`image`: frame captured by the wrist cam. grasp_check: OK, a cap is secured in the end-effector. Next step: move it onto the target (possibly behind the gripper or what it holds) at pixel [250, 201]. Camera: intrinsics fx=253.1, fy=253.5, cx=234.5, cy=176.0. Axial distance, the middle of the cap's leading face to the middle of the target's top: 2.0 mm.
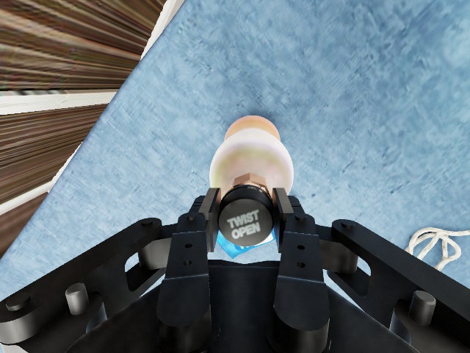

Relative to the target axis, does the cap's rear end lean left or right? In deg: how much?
0°

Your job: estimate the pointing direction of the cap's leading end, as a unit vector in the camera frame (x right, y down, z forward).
[0.06, -0.32, 0.95]

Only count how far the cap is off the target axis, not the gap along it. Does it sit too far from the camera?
Yes.

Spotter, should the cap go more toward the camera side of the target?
Yes

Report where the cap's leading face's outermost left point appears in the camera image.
(219, 209)

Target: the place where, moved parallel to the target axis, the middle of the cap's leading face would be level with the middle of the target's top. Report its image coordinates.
(246, 208)

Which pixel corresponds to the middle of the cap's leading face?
(246, 209)
